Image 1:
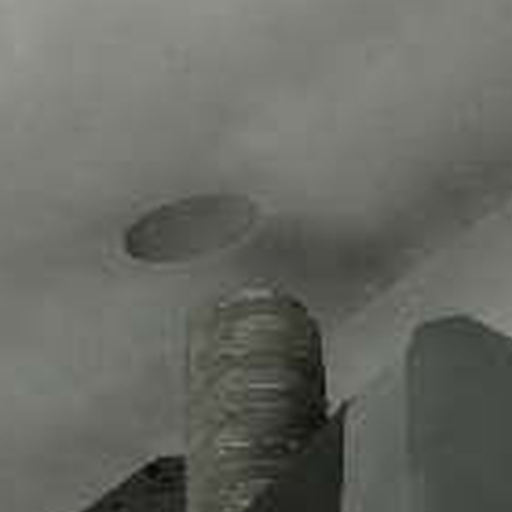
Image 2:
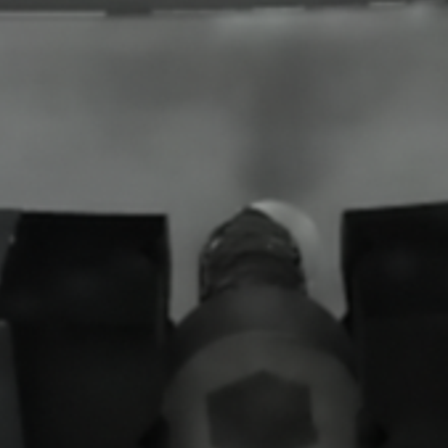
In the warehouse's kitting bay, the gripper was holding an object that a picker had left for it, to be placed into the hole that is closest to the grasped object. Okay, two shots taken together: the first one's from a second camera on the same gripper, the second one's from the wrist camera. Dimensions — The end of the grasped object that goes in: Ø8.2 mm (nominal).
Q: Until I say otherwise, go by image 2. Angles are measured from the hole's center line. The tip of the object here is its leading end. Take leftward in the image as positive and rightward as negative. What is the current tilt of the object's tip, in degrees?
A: -9°
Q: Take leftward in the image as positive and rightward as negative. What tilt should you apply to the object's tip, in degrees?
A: 9°
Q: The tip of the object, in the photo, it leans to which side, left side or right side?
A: right
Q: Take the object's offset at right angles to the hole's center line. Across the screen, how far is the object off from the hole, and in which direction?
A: 3.5 mm to the left
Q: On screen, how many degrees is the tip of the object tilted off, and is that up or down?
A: 21°, up
